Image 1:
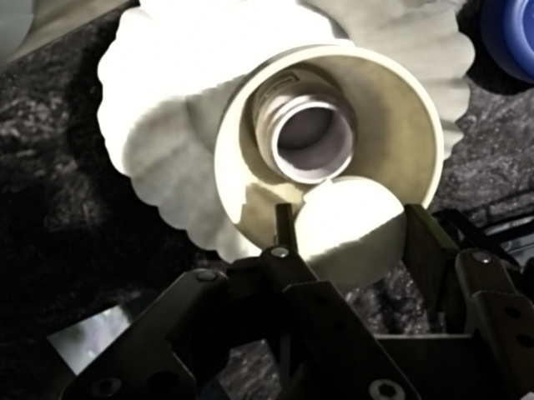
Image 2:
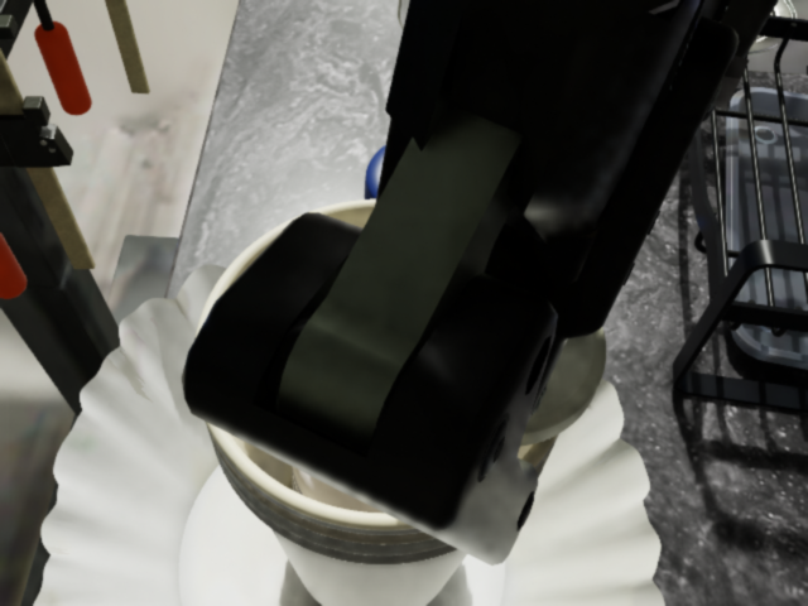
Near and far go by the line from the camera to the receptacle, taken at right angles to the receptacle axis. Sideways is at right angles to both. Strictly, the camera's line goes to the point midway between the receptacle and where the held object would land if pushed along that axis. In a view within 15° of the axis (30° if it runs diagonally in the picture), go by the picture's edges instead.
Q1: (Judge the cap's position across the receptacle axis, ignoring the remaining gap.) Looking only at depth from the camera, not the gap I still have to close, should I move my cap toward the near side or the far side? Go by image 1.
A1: Toward the near side.
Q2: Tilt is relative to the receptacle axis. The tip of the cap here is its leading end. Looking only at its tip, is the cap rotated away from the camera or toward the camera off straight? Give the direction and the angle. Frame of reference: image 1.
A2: Away from the camera, 3°
